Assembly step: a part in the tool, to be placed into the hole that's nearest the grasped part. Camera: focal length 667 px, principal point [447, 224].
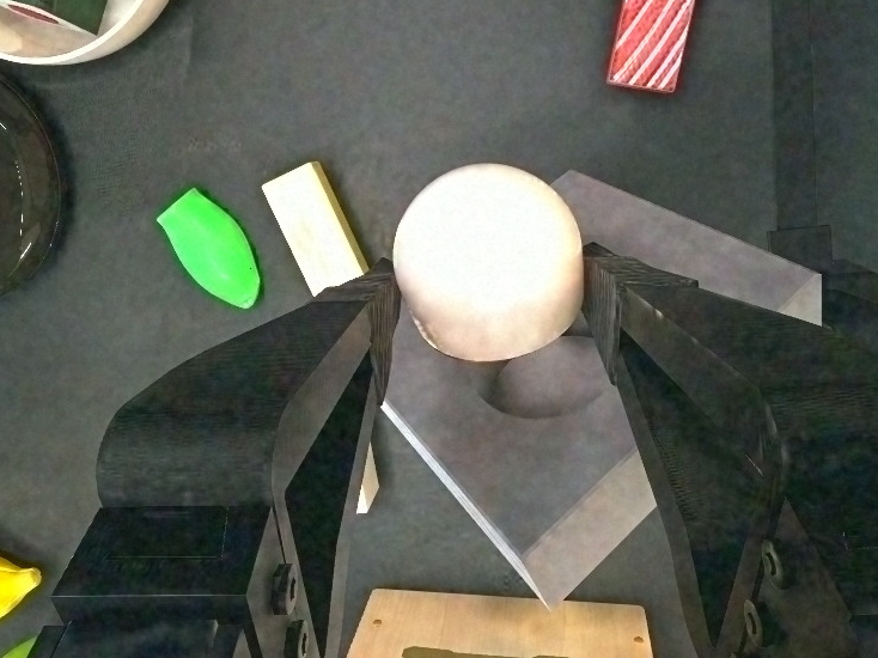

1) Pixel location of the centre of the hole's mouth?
[545, 349]

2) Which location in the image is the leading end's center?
[498, 302]

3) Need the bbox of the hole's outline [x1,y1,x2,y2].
[468, 290, 627, 419]

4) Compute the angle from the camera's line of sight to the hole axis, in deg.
42

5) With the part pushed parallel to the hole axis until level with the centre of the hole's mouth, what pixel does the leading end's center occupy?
[532, 384]

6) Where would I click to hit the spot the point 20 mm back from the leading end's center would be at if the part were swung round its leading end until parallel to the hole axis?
[470, 234]

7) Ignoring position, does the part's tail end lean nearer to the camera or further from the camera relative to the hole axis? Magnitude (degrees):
3° further

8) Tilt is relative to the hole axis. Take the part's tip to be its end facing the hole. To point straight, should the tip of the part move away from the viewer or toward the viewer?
away

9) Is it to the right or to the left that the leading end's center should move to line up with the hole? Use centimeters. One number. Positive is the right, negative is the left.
0.61

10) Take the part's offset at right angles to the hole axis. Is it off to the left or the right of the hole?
left

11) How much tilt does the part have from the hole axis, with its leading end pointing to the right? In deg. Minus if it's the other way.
-7

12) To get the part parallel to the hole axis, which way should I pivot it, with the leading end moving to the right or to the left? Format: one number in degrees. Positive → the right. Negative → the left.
7

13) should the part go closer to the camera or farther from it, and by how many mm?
farther from the camera, 9.2 mm

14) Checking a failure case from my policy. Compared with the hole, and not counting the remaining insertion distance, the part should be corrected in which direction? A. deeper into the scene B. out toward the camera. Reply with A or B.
A

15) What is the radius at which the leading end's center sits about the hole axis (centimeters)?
1.10
